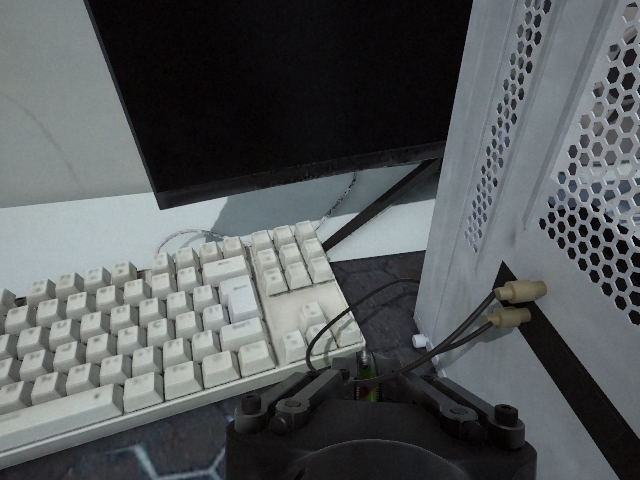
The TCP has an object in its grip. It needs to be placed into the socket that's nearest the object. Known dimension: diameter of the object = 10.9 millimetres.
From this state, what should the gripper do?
Swing the object's tail end 5 deg toward the viewer, pivoting on its lower end. Move the object 0.2 cm to the left and 0.8 cm toward the viewer. Then guide it straight in.
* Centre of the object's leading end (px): (363, 363)
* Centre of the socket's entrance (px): (358, 386)
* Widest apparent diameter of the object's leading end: 19 px
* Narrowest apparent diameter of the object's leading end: 15 px
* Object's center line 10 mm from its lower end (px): (364, 351)
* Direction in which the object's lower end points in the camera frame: [0.02, 0.82, 0.57]
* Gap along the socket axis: 1.2 cm
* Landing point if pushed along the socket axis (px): (362, 374)
